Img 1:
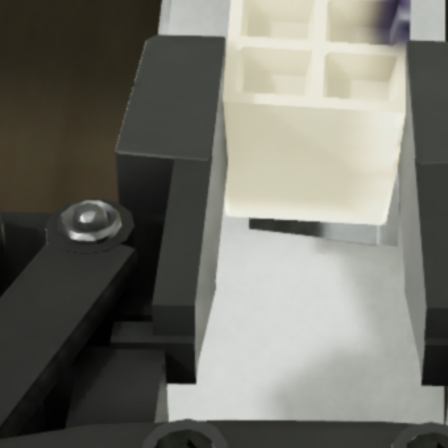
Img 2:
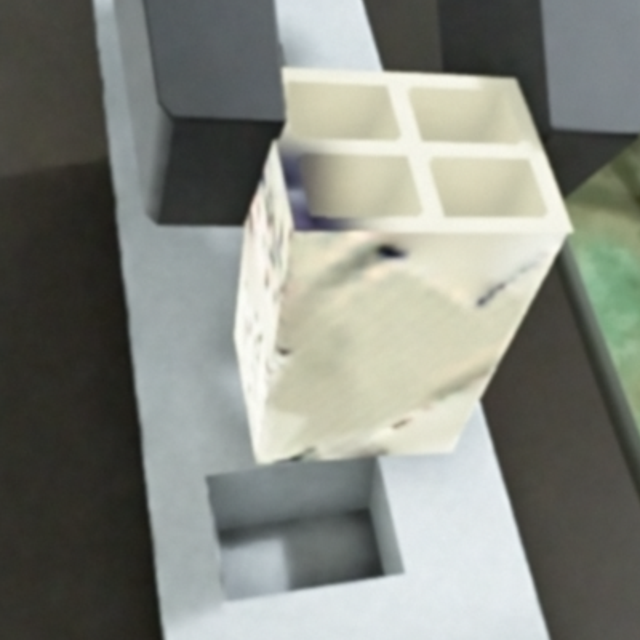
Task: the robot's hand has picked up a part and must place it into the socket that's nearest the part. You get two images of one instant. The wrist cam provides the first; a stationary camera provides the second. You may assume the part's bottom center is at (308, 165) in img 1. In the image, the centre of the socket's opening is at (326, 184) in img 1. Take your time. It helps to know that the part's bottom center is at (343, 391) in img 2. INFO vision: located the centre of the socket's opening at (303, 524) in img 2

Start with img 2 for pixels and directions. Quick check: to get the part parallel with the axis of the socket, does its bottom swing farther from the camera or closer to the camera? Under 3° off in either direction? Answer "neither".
neither
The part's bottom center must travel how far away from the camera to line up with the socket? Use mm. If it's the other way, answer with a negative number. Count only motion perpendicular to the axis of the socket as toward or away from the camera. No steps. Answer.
-6
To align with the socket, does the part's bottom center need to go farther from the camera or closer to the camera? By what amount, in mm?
6 mm closer
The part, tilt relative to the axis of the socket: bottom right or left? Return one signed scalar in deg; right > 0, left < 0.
-8.2
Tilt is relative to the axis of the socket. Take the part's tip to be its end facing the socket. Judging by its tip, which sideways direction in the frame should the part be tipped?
Right
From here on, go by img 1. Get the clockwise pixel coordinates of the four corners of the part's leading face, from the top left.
(233, 107), (388, 116), (386, 225), (224, 216)
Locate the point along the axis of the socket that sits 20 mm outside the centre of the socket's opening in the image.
(362, 103)
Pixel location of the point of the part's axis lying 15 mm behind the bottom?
(314, 94)
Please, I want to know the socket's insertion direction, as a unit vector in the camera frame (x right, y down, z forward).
[-0.23, 0.46, 0.86]
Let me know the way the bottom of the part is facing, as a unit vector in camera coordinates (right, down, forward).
[-0.09, 0.49, 0.87]
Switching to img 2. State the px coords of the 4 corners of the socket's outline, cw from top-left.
(204, 475), (377, 451), (405, 574), (222, 602)
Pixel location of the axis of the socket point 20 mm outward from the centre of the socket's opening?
(301, 403)
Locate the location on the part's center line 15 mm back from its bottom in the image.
(382, 260)
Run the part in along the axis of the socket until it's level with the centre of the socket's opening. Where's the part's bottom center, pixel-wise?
(338, 474)
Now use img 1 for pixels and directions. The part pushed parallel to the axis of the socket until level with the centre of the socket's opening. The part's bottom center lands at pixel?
(287, 217)
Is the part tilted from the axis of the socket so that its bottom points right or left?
Right
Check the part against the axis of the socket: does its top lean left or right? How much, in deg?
8.1° left
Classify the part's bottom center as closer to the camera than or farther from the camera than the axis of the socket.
Closer
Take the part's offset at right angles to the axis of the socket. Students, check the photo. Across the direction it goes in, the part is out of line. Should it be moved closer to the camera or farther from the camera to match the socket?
Farther
